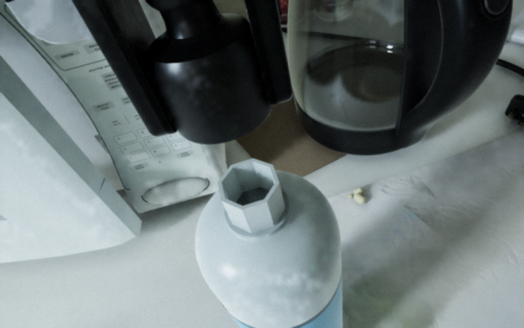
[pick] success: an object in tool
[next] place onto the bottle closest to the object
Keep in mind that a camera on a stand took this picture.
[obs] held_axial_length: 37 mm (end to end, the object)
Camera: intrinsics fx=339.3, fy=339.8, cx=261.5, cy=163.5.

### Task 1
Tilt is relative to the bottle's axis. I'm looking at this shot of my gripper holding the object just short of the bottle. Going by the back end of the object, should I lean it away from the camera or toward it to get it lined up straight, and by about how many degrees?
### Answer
Toward the camera, 5.5°

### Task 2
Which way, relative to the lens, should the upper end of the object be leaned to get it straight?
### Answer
Toward the lens

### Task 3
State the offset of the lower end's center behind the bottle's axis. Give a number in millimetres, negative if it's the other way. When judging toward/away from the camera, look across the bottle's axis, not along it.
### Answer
-1.5

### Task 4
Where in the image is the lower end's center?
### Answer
(225, 113)

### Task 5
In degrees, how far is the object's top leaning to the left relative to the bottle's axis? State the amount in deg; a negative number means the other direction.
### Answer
0.7

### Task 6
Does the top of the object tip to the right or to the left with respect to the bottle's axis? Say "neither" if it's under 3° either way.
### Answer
neither

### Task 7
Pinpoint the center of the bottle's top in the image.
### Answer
(247, 182)

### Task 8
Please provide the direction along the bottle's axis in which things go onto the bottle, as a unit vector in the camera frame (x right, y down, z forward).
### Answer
[0.18, 0.64, 0.74]

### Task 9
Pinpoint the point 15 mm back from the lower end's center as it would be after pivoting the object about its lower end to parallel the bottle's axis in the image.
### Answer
(209, 66)

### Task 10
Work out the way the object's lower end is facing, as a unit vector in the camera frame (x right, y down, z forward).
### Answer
[0.22, 0.70, 0.68]

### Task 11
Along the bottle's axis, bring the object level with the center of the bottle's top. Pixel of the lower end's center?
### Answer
(250, 185)

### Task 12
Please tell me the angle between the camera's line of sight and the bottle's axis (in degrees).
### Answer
39.8

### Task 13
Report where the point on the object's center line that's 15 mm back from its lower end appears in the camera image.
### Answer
(207, 64)

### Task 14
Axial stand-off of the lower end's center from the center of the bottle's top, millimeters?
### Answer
33.4 mm

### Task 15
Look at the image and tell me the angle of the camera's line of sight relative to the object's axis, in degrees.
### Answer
57.4

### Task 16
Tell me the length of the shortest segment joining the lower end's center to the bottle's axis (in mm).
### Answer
1.6
